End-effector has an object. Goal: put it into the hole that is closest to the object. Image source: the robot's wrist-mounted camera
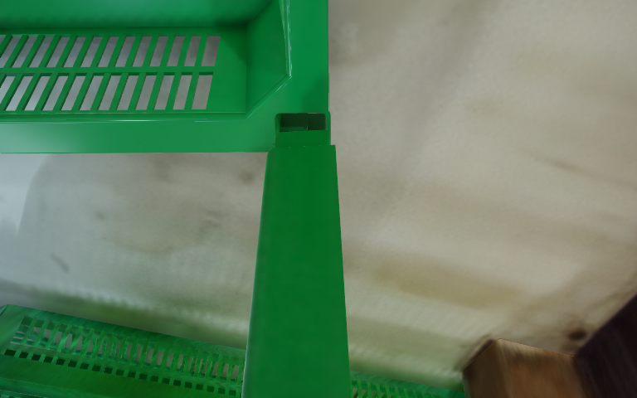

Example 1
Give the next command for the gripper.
Tilt the object's rear end 2.7° away from the camera, pivoting on its leading end. Twist it 2.5° clockwise, as seen from its rear end. Move the object 0.9 mm left and 4.5 mm away from the camera. Then guide it straight in.

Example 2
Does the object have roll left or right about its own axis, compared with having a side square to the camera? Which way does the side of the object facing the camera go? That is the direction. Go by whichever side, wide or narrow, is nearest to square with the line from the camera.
Left
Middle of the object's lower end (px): (303, 153)
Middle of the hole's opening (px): (301, 134)
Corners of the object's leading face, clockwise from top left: (274, 132), (328, 129), (330, 173), (279, 176)
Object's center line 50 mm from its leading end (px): (301, 272)
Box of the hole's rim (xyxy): [274, 113, 326, 155]
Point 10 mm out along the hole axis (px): (300, 153)
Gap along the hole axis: 16.4 mm
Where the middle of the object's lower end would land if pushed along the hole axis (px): (304, 123)
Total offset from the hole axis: 4.6 mm
